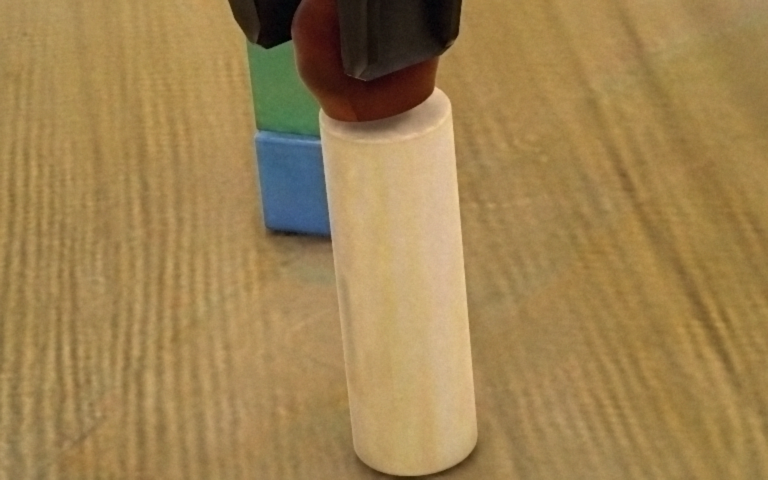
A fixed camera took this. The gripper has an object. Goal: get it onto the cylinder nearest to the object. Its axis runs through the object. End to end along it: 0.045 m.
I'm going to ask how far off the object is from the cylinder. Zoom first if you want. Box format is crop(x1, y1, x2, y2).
crop(280, 0, 510, 230)
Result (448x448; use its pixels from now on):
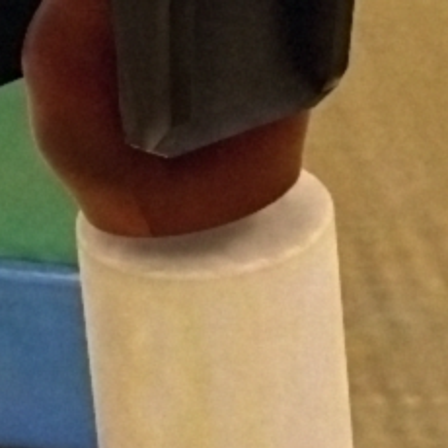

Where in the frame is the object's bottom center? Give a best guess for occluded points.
x=192, y=187

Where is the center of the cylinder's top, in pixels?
x=203, y=208

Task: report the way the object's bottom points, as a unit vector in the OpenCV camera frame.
[0.21, 0.88, 0.43]

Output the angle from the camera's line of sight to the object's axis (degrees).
67

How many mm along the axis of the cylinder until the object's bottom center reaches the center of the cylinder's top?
3.5 mm

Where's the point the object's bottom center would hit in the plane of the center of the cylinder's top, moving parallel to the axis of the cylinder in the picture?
x=194, y=215

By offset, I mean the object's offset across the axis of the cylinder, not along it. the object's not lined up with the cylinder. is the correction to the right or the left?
to the right

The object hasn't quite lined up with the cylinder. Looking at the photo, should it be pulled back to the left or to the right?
It should be pulled back to the right.

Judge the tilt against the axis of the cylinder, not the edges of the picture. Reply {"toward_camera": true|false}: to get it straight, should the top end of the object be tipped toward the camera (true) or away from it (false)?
{"toward_camera": true}

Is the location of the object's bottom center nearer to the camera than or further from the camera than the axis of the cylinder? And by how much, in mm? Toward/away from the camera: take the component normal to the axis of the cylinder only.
1.4 mm nearer

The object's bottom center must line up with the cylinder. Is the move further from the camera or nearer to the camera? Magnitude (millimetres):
1.4 mm further

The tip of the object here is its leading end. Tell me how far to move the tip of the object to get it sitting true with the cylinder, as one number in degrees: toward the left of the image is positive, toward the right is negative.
7°

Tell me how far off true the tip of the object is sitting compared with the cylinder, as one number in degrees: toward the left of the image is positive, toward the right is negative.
-7°
